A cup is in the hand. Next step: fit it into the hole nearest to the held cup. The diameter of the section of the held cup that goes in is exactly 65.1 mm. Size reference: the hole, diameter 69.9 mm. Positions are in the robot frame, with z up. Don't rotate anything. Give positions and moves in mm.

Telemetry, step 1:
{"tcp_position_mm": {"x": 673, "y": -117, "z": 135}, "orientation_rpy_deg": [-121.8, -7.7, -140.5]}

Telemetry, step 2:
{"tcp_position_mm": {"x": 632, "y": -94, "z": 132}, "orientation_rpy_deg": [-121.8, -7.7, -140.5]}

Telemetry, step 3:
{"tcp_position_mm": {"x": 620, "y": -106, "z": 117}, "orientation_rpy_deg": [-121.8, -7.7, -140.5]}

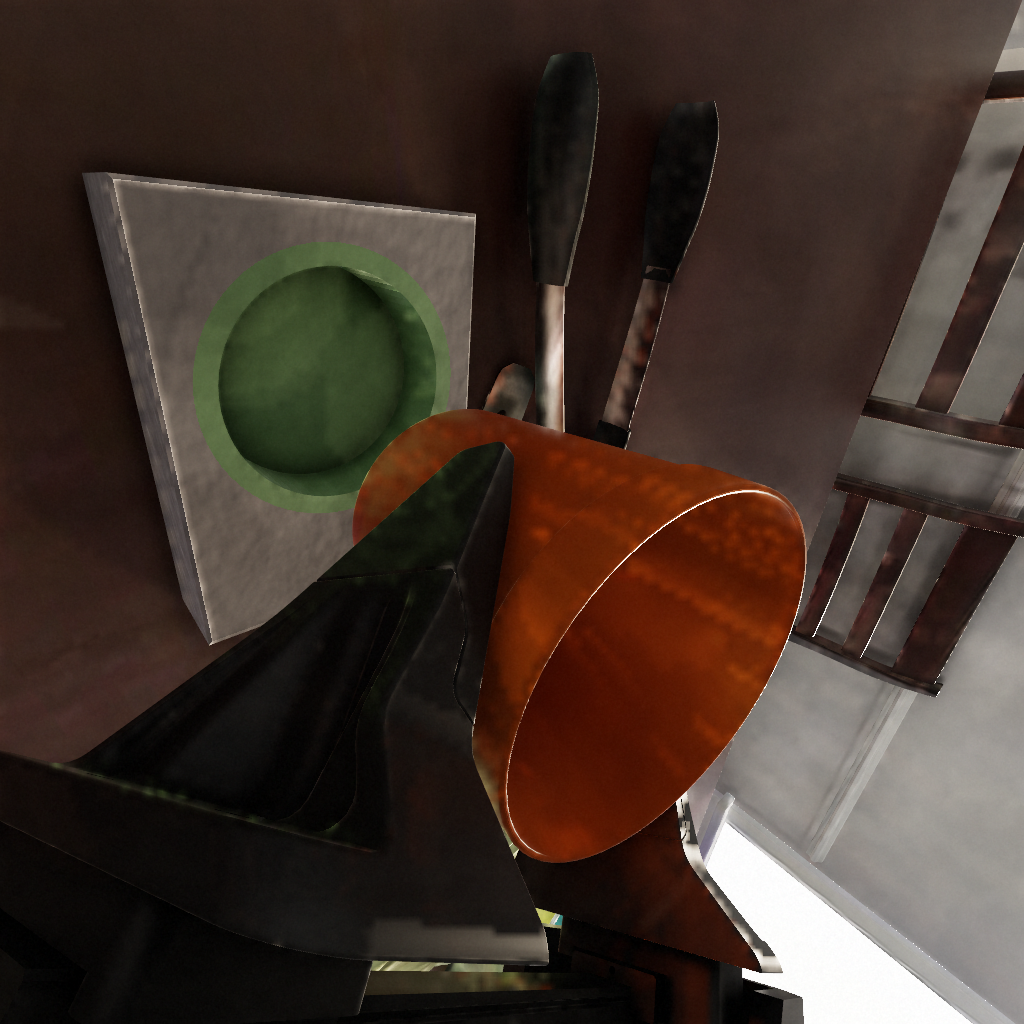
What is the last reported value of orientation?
[-121.8, -7.7, -140.5]
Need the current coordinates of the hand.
{"x": 620, "y": -106, "z": 117}
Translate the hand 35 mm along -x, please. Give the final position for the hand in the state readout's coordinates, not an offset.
{"x": 585, "y": -106, "z": 117}
